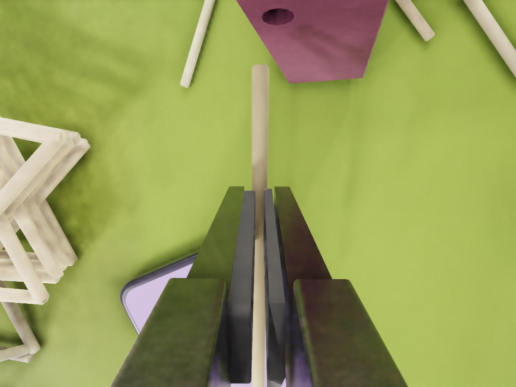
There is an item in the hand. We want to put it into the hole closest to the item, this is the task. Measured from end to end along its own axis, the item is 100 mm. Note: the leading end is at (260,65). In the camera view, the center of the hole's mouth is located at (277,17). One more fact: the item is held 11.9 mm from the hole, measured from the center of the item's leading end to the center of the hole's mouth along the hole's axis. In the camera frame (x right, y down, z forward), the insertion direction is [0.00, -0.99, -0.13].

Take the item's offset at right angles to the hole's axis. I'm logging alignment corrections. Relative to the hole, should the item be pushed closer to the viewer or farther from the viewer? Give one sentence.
It should be pushed farther from the viewer.
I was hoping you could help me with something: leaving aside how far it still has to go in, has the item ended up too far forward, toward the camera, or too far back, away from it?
forward
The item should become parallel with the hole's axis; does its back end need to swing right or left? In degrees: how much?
0.7° right
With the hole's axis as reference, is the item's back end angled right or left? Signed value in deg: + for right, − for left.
-0.7
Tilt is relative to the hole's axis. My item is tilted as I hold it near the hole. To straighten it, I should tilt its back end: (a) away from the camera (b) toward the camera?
b
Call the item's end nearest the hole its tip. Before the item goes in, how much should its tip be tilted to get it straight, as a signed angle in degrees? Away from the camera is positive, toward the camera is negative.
+7.4°
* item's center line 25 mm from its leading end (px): (259,167)
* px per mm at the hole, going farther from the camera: 2.1
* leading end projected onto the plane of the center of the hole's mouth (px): (260,12)
